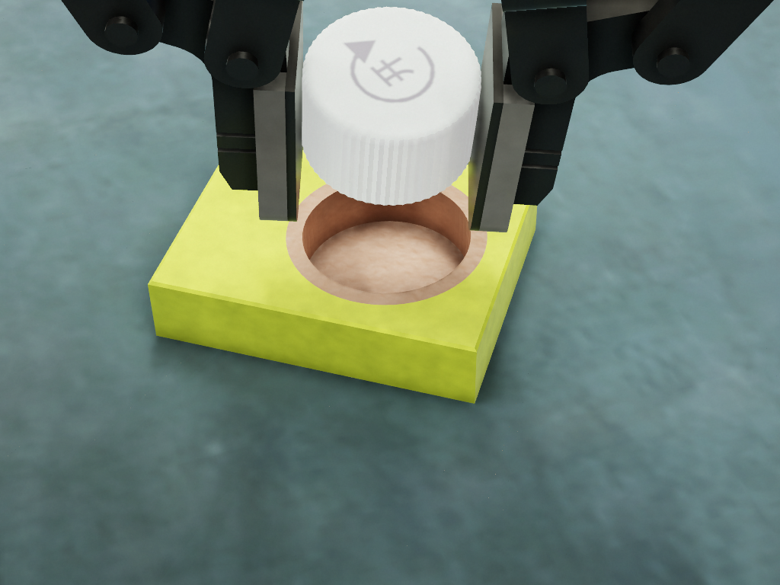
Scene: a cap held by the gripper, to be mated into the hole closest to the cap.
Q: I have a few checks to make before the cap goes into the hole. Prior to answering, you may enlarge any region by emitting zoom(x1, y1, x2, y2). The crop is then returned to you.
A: zoom(170, 0, 620, 450)
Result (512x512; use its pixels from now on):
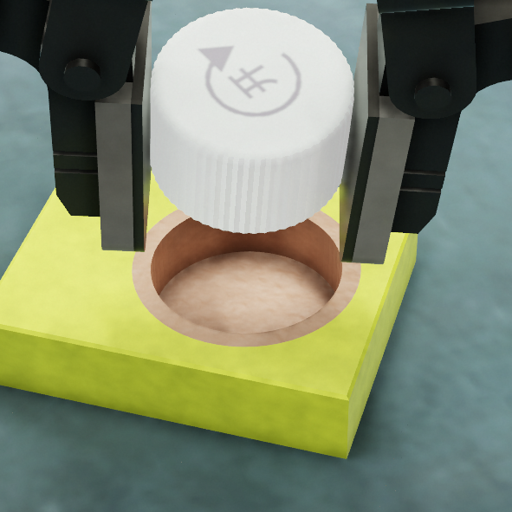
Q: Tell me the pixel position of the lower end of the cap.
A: [247, 155]
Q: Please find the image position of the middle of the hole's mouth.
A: [246, 266]
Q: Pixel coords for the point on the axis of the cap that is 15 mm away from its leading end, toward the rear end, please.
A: [252, 94]
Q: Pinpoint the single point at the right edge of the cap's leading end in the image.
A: [345, 157]
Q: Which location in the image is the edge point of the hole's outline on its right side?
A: [342, 264]
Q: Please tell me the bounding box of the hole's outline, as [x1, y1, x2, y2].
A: [150, 204, 342, 333]
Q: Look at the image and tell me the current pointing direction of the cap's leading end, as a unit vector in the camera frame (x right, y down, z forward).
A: [-0.05, 0.54, 0.84]
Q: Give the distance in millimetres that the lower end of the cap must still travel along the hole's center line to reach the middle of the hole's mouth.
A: 24.1 mm
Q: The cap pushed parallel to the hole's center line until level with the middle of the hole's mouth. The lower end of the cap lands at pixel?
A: [249, 266]
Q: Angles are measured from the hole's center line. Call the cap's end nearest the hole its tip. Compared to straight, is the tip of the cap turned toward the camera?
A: No
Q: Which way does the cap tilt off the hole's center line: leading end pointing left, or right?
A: Left
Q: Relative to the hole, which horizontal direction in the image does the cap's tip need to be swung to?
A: Right
